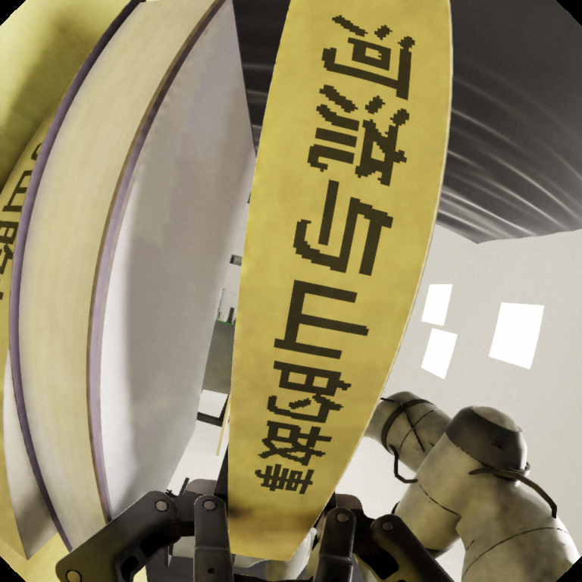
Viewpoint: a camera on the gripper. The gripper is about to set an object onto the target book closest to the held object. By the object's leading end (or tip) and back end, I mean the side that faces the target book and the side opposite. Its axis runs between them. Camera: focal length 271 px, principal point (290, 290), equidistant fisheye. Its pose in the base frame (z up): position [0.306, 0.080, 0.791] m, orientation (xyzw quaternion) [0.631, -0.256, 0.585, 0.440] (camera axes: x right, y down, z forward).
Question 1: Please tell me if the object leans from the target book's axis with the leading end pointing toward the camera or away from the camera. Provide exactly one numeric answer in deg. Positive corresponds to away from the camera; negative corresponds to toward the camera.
6
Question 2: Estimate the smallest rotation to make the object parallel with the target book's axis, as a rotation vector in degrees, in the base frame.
[7, -2, 0]
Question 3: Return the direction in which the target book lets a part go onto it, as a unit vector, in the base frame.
[0.00, 0.00, -1.00]
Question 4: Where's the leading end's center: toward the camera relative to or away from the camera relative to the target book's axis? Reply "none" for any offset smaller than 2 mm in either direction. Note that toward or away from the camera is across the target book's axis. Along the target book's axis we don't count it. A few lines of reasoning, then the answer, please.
Leading end at (269, 309), target book at (187, 330)
Gap along the axis ≈ 38.6 mm
Pushed straight on, it lands at (202, 291)
Its miss has a component of 4.1 px away from the camera
Scale that way ≈ 0.46 px/mm
Offset = 4.1 / 0.46 = 8.9 mm
Answer: away
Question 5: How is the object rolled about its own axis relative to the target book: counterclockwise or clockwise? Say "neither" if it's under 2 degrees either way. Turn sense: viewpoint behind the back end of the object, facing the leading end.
counterclockwise
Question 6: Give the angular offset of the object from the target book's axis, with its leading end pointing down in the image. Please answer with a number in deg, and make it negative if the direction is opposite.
4
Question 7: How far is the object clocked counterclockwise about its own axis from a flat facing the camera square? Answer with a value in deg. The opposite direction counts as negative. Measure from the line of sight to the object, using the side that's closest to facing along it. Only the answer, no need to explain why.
23
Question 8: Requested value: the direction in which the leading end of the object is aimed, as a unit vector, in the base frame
[-0.03, -0.12, -0.99]
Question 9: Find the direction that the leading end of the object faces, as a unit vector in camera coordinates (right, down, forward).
[-0.98, -0.17, 0.01]
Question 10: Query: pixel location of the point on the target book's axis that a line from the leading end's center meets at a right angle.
(259, 350)
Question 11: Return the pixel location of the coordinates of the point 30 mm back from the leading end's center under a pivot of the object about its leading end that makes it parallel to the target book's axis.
(322, 323)
